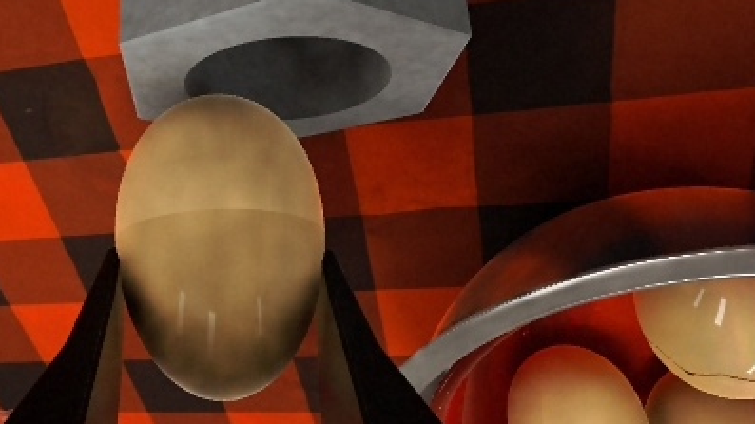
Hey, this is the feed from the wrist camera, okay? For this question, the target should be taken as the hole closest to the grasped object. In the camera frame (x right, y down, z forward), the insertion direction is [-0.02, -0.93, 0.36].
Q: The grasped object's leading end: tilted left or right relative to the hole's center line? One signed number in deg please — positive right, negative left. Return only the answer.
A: 0
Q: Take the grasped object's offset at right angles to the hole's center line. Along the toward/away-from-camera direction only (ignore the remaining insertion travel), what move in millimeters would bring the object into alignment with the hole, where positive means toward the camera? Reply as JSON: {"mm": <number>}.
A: {"mm": 4}
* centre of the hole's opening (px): (286, 83)
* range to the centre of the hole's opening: 18.1 cm
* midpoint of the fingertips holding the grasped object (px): (224, 269)
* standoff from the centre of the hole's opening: 0.2 cm
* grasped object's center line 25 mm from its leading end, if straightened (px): (217, 206)
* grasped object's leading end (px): (215, 100)
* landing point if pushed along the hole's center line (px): (215, 93)
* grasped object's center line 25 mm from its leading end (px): (218, 206)
